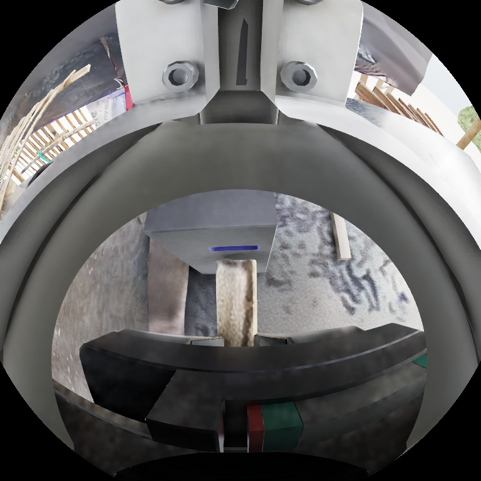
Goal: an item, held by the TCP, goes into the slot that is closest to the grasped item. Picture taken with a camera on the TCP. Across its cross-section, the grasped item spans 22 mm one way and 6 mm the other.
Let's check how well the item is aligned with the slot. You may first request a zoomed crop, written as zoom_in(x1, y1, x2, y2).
zoom_in(130, 240, 280, 390)
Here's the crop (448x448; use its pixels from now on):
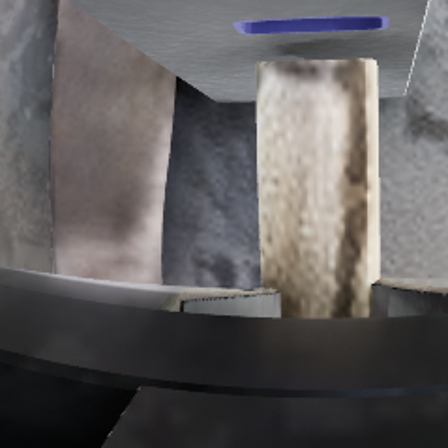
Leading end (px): (313, 60)
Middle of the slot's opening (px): (310, 25)
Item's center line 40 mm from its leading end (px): (317, 280)
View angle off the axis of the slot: 71.9°
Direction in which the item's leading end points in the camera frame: [-0.02, -0.99, 0.14]
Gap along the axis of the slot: 4 mm
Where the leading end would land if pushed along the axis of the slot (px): (313, 40)
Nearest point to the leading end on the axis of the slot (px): (311, 47)
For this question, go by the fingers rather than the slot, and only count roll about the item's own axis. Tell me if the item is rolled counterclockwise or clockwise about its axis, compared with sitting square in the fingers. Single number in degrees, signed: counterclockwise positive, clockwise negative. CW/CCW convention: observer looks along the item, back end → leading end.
27.1
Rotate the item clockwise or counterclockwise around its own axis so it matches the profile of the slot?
Clockwise
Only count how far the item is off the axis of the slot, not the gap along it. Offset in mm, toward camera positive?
-8 mm
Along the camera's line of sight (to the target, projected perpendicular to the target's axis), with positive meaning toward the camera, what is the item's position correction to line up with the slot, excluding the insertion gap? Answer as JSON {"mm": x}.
{"mm": 8}
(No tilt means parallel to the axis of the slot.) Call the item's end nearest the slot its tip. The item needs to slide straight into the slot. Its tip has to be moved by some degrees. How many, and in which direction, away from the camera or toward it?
12.8 degrees, away from the camera.
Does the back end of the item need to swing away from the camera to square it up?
No
